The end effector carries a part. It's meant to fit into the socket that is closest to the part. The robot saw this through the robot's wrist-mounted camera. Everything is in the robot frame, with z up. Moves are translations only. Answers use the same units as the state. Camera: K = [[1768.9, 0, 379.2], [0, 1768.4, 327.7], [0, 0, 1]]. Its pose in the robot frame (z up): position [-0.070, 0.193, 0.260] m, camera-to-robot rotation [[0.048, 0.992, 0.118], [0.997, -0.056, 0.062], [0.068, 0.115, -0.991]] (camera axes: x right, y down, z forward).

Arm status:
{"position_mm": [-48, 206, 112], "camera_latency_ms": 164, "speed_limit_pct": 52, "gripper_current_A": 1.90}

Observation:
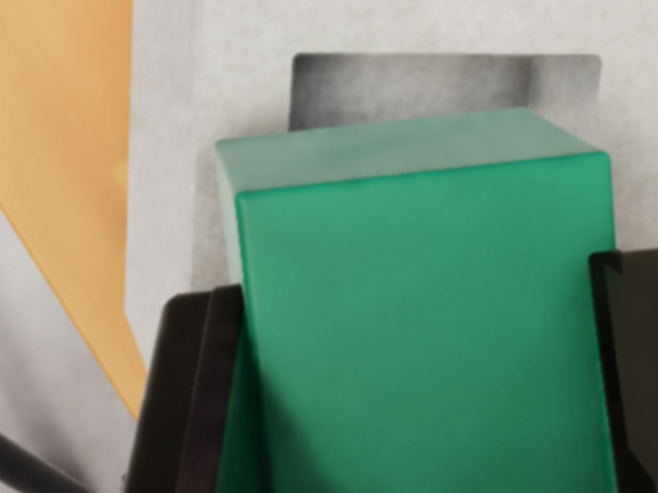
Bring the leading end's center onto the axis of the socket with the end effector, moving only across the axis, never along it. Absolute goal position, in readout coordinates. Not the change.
[-52, 213, 112]

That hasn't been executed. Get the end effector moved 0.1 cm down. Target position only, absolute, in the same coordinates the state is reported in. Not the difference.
[-48, 206, 111]
